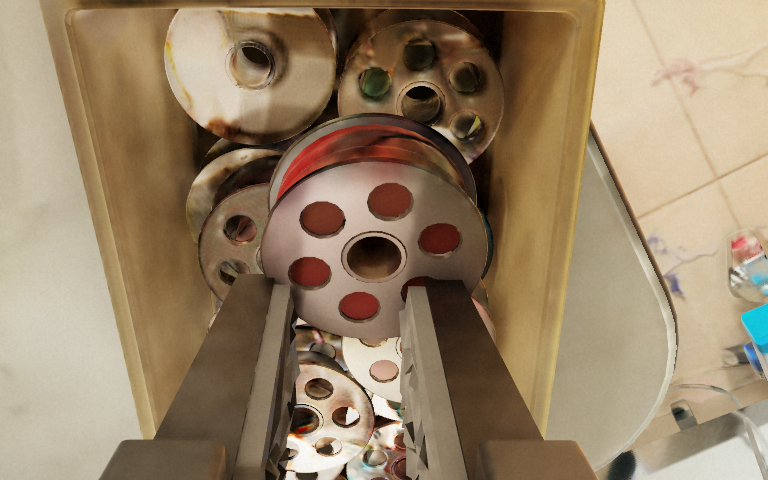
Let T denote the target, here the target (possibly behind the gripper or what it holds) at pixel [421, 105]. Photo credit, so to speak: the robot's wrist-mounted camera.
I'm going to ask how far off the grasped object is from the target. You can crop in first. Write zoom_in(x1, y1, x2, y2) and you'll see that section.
zoom_in(210, 0, 600, 390)
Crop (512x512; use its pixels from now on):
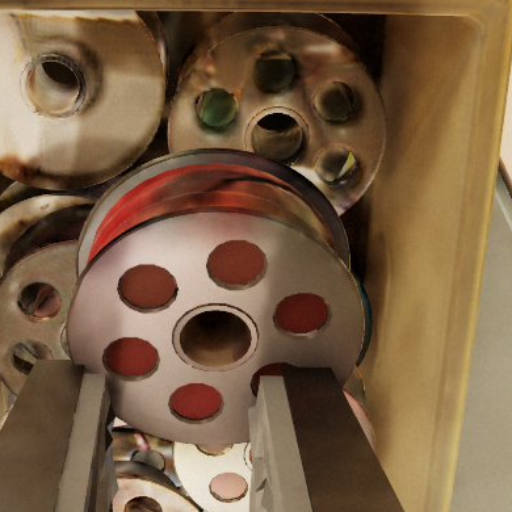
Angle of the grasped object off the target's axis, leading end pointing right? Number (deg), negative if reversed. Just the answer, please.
-1
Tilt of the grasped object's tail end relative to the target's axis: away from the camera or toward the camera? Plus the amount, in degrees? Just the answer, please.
Away, 6°
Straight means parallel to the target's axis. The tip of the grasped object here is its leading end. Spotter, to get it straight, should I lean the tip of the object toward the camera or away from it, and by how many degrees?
Away from the camera, 6°
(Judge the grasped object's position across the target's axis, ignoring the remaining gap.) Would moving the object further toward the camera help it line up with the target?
Yes
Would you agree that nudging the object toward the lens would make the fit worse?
No
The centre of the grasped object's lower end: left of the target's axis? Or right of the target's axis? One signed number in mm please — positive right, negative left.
-7.4
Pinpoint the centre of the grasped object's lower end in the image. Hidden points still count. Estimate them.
(213, 268)
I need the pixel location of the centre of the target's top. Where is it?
(277, 138)
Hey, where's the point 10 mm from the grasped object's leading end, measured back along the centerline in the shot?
(215, 331)
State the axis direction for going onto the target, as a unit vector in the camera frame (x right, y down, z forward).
[0.00, -0.51, 0.86]
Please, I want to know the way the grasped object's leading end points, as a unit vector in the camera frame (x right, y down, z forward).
[-0.03, -0.60, 0.80]
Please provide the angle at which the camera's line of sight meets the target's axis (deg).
21°
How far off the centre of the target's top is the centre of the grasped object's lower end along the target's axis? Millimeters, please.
26.7 mm
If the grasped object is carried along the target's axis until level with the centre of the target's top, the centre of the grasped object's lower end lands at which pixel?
(215, 163)
